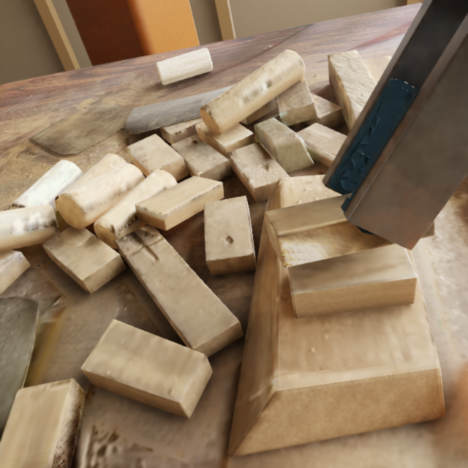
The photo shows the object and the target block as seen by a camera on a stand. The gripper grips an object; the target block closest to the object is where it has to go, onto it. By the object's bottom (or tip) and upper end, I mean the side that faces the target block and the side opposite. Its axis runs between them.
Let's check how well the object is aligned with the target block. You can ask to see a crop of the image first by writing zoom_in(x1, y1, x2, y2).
zoom_in(240, 160, 460, 380)
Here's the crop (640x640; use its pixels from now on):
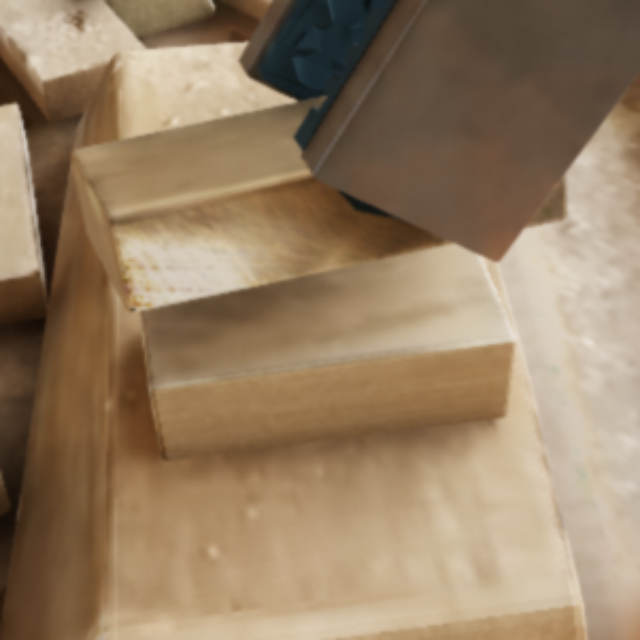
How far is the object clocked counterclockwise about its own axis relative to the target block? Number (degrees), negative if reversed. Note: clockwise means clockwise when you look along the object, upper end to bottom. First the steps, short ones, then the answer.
Across its bottom, its midline runs from [97, 274] to [530, 183]
Matched to the target block, that would run from [96, 268] to [536, 189]
So it's rolled about 4° counterclockwise
Answer: 4
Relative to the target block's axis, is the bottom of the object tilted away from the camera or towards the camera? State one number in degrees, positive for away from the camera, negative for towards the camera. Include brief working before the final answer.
If it were straight, the object would be seen about 47° from end-on
It's seen about 62° from end-on
Its upper end leans 62 - 47 = 15° away from the camera, so its bottom points towards the camera
Answer: -15
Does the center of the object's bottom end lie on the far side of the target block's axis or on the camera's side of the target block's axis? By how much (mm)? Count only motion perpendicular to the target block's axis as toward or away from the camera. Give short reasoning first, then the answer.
Bottom at [311, 230], target block at [311, 293]
Gap along the axis ≈ 10.6 mm
Pushed straight on, it lands at [313, 290]
Its miss has a component of 2.9 px away from the camera
Scale that way ≈ 5.69 px/mm
Offset = 2.9 / 5.69 = 0.5 mm
Answer: far side, 0.5 mm
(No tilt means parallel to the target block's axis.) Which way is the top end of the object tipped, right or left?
It's tipped left.
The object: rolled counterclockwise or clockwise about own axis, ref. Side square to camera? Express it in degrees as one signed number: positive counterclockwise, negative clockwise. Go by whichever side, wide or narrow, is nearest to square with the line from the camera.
11
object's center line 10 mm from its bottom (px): [301, 155]
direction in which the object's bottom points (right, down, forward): [0.22, 0.89, 0.41]
